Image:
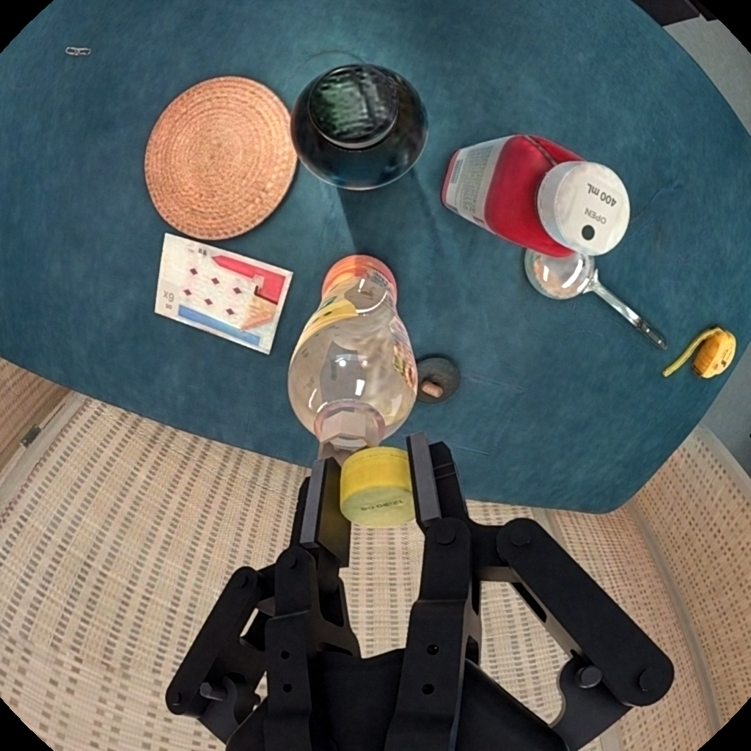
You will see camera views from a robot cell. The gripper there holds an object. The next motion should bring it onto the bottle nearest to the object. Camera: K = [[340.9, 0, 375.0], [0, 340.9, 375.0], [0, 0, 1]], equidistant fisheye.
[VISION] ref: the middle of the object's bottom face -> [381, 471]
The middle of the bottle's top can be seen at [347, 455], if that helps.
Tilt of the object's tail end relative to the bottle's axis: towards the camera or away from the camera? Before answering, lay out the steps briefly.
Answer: If it were straight, the object would be seen about 49° from end-on
It's seen about 53° from end-on
Its tail end leans 53 - 49 = 4° away from the camera, so its leading end points towards the camera
=> Away
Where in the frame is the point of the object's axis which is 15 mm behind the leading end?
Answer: [382, 505]
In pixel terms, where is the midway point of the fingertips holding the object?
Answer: [377, 473]
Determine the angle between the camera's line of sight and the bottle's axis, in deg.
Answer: 46°
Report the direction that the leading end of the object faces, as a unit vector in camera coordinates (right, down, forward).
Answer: [-0.03, -0.60, 0.80]
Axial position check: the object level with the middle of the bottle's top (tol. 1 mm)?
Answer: No
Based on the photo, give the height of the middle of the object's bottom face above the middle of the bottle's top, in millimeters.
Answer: 8.8 mm
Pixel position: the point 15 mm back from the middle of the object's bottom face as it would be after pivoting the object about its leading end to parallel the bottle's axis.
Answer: [381, 503]
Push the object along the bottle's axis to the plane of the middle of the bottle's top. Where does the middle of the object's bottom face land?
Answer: [380, 455]
